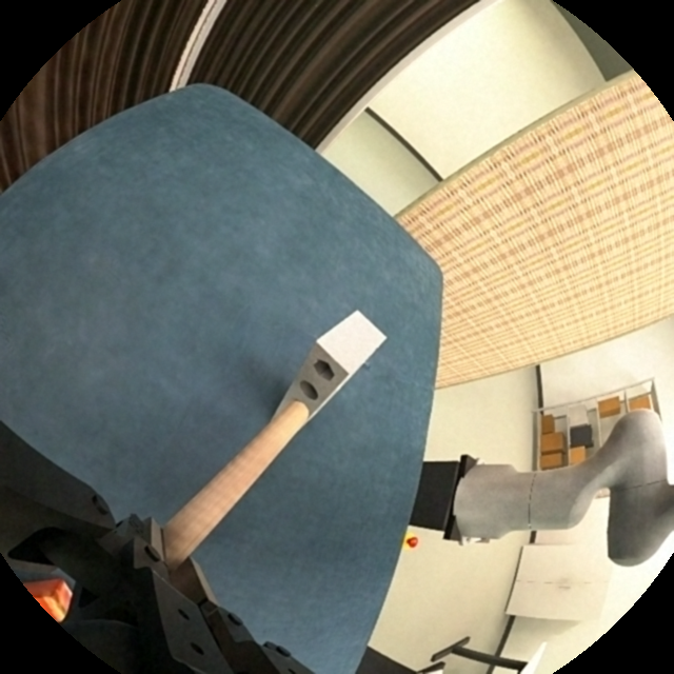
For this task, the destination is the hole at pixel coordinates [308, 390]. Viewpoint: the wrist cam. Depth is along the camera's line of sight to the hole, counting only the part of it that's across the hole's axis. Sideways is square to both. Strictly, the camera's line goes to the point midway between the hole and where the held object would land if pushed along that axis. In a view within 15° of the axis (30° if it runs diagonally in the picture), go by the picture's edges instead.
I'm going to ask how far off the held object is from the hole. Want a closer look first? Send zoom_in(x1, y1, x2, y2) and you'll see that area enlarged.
zoom_in(220, 340, 390, 510)
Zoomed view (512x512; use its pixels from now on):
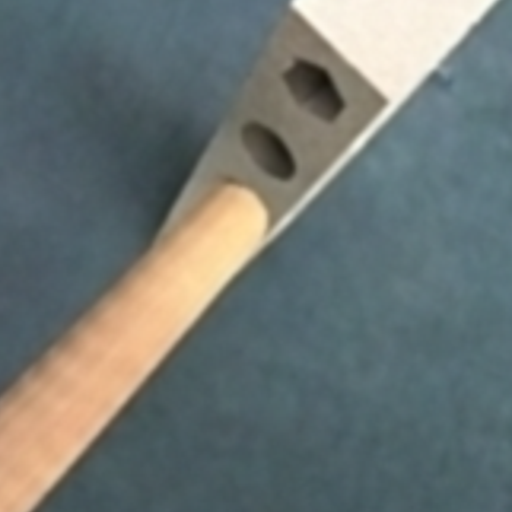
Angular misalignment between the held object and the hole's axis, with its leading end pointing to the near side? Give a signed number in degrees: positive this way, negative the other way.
-21
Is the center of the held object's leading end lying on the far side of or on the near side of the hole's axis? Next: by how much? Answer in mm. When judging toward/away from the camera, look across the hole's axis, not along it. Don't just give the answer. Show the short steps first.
Leading end at (240, 209), hole at (267, 151)
Gap along the axis ≈ 21.0 mm
Pushed straight in, it lands at (302, 152)
Its miss has a component of 25.2 px to the near side
Scale that way ≈ 2.15 px/mm
Offset = 25.2 / 2.15 = 11.7 mm
Answer: 11.7 mm to the near side
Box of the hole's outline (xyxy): [240, 121, 295, 180]
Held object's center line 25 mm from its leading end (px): (179, 276)
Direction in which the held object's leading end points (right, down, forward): [0.35, -0.31, 0.88]
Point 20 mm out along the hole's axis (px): (209, 202)
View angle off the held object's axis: 44 deg
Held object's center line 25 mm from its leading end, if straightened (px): (156, 284)
